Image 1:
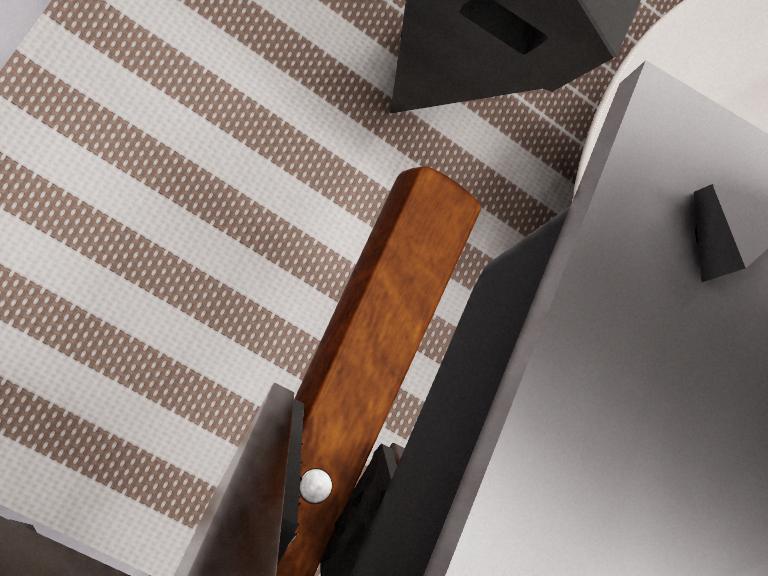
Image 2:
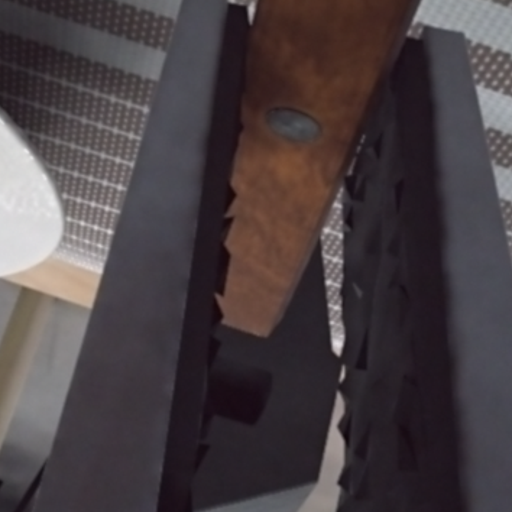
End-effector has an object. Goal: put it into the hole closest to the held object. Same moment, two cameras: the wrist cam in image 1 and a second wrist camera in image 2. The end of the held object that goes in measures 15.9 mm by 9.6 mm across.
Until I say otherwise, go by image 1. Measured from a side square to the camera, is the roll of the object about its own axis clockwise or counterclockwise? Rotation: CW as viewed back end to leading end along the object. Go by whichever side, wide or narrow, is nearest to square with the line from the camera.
clockwise

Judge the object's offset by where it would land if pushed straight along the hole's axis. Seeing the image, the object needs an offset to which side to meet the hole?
The left

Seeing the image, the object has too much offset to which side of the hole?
The right

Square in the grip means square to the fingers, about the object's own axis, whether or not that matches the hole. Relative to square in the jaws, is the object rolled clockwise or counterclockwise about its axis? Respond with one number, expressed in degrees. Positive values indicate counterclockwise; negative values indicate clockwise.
-11

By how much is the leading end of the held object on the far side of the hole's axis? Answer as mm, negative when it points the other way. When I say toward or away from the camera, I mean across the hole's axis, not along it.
1.6

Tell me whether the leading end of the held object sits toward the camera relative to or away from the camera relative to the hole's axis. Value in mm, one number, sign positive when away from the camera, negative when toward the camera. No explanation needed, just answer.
1.6

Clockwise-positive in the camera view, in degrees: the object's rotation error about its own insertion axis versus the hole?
3°

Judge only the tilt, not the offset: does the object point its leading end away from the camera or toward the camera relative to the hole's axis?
away

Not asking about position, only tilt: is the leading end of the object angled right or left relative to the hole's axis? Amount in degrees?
0 deg
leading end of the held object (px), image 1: (441, 183)
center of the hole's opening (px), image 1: (502, 24)
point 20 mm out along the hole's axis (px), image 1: (462, 109)
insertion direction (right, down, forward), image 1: [0.41, -0.89, 0.20]
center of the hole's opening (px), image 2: (223, 387)
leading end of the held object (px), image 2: (234, 298)
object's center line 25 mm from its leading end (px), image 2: (258, 230)
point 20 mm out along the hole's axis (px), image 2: (237, 345)
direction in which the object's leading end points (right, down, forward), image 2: [-0.12, 0.44, 0.89]
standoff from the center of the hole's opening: 34.7 mm
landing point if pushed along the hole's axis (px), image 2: (209, 378)
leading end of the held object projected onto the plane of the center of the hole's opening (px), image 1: (511, 33)

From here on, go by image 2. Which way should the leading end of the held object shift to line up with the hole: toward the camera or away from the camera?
toward
